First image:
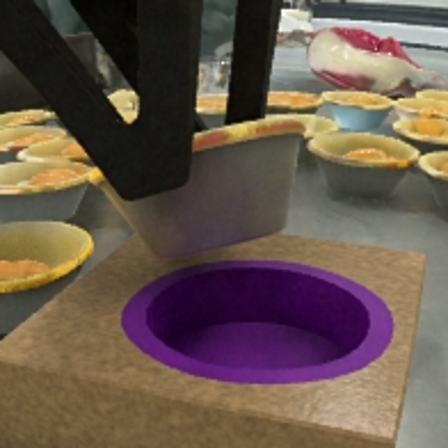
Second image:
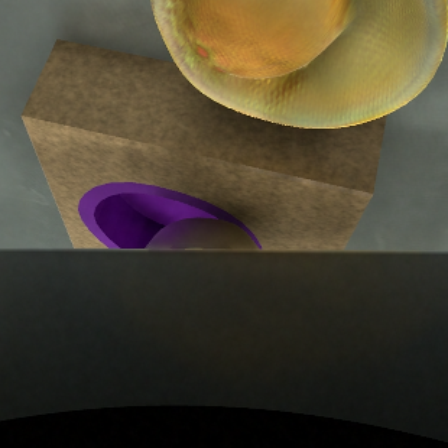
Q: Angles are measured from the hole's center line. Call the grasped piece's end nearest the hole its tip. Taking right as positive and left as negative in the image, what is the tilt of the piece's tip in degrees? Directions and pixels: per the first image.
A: 14°

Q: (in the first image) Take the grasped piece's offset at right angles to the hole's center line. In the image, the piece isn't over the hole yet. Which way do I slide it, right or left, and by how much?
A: Right, 8.4 mm

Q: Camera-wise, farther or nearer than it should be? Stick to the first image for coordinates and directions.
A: Farther

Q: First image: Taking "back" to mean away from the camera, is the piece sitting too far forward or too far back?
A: too far back

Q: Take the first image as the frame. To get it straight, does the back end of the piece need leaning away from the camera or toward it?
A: Toward the camera
